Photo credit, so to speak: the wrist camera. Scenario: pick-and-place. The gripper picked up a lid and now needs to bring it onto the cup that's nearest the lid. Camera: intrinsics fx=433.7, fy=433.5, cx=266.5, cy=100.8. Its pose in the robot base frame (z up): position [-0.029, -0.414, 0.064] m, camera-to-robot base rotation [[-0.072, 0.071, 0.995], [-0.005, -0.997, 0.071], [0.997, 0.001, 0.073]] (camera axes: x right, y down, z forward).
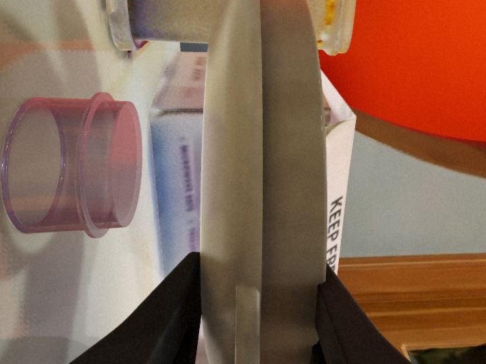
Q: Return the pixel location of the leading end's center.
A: [211, 174]

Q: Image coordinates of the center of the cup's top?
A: [129, 163]

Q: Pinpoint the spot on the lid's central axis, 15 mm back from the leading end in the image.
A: [256, 174]

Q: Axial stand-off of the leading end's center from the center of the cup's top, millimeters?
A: 26 mm

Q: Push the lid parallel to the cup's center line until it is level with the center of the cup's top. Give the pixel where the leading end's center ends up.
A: [131, 175]

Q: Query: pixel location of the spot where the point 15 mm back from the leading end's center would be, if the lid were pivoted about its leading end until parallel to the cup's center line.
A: [256, 173]

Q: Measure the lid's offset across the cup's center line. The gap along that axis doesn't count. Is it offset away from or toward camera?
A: Away

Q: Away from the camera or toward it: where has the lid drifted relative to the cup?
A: Away from it

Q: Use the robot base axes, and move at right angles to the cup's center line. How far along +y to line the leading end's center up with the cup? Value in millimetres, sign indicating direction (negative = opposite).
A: 4

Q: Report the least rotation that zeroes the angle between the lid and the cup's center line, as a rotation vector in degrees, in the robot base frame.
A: [-1, 0, 0]

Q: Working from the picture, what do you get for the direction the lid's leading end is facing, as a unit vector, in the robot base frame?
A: [0.00, 0.01, -1.00]

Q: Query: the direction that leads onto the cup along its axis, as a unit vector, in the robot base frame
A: [0.00, 0.00, -1.00]

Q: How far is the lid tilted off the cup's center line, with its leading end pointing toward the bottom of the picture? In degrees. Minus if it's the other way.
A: -1

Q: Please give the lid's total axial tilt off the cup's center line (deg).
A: 1
